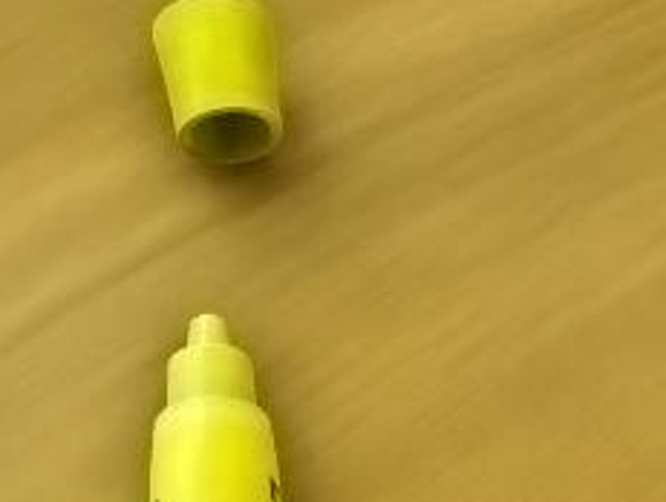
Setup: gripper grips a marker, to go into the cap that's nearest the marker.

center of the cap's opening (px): (230, 136)
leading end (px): (207, 313)
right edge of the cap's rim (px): (273, 132)
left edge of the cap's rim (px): (186, 140)
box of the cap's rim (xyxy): [187, 112, 273, 159]
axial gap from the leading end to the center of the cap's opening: 29 mm
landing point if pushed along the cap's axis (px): (186, 153)

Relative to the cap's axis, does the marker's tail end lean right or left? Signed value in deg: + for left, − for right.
3

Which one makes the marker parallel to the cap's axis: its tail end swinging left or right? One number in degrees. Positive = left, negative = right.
-3

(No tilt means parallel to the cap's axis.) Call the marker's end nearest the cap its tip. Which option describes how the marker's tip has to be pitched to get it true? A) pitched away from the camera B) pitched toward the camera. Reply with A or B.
B

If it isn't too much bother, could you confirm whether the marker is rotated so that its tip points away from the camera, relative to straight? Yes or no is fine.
Yes

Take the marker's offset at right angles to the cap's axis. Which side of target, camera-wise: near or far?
Far.

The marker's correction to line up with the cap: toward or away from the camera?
Toward
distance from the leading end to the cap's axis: 8 mm
